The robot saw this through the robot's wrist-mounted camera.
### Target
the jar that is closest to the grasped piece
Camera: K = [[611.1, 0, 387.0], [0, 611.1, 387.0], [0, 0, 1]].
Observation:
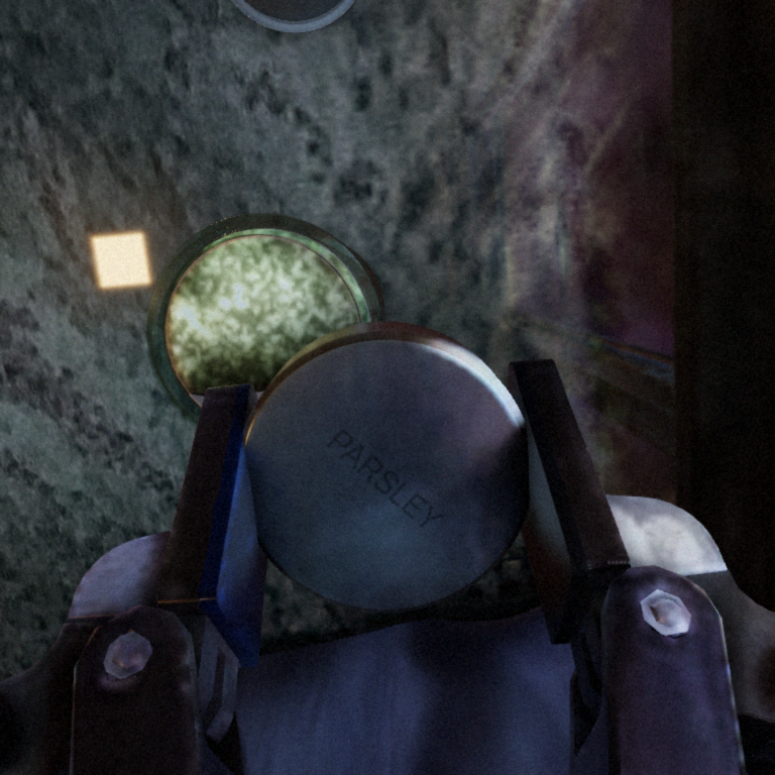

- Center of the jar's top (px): (259, 339)
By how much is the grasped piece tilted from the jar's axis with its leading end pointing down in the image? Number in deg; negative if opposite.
-1
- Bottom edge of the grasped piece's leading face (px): (385, 573)
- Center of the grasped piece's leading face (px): (385, 452)
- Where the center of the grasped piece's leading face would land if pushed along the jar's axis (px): (385, 442)
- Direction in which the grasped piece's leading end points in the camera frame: [-0.01, -0.21, 0.98]
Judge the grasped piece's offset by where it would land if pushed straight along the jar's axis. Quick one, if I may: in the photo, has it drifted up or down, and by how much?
Down, 18 mm
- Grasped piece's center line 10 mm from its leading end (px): (386, 473)
